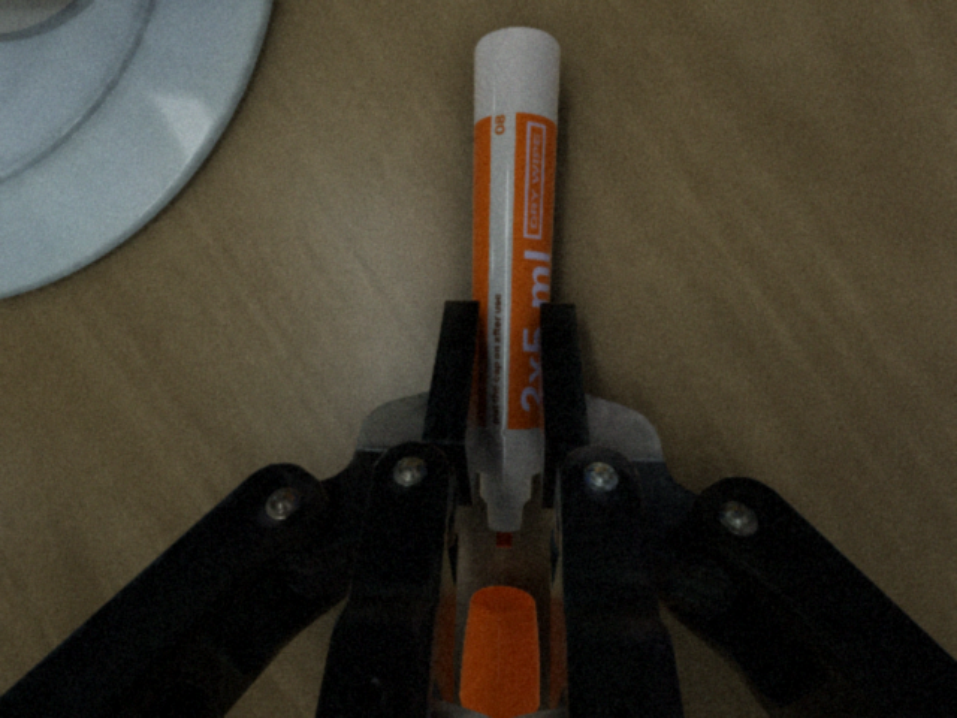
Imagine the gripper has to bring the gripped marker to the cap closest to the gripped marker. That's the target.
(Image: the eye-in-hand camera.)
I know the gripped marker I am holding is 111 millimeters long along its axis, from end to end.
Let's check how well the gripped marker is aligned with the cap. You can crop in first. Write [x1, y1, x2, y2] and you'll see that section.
[350, 420, 630, 700]
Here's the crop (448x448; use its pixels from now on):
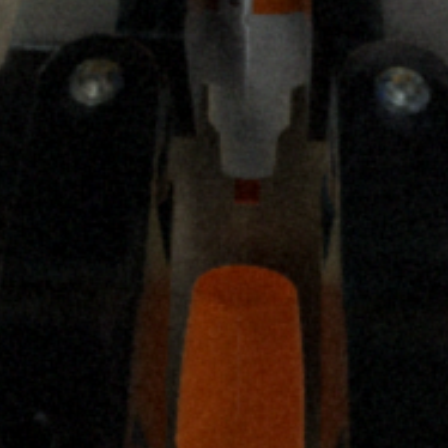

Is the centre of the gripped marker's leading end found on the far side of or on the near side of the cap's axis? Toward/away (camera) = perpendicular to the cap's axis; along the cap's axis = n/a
Near side

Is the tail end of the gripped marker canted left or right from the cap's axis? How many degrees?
1° left

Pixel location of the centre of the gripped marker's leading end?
(246, 208)

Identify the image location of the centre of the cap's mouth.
(245, 287)

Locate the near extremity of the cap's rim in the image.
(244, 308)

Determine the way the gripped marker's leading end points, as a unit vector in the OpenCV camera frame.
[-0.02, 1.00, 0.05]

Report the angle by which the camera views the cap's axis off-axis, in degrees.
65

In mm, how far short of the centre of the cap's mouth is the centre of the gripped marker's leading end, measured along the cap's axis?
12.1 mm

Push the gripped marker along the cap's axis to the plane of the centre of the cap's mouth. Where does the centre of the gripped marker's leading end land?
(243, 292)
